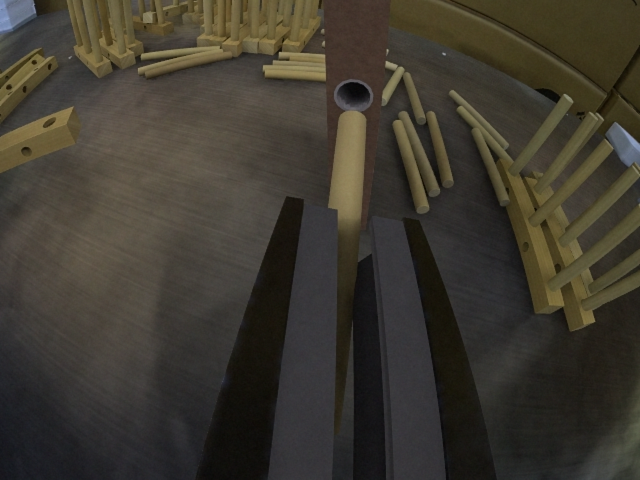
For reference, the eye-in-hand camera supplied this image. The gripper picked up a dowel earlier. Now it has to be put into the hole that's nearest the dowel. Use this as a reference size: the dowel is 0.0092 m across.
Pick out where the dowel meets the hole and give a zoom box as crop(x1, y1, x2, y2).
crop(280, 70, 470, 260)
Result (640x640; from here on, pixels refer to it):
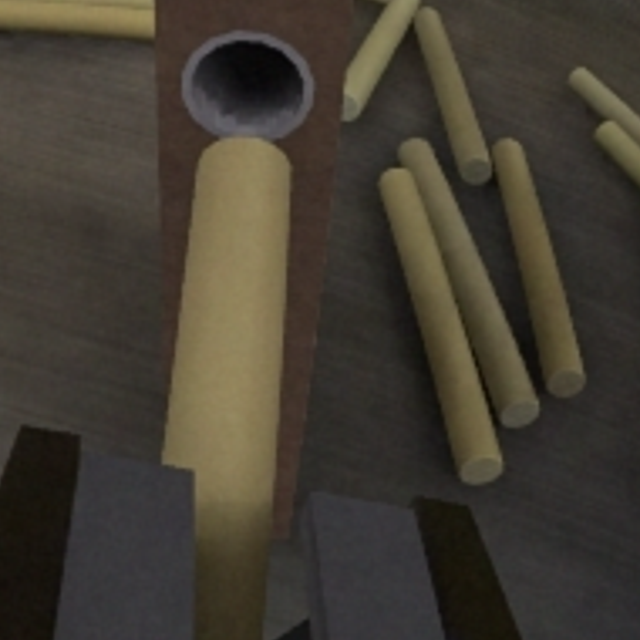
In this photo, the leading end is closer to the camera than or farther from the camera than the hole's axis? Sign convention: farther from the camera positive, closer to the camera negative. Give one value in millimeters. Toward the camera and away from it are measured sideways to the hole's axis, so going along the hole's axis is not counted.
-0.1
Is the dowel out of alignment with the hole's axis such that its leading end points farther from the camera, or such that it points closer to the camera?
closer
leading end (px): [244, 166]
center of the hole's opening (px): [247, 89]
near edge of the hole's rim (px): [252, 39]
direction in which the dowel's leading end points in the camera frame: [0.12, -0.92, 0.38]
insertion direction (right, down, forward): [0.13, -0.83, 0.54]
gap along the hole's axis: 16.2 mm
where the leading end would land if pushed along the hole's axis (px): [252, 89]
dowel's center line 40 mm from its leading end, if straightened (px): [213, 472]
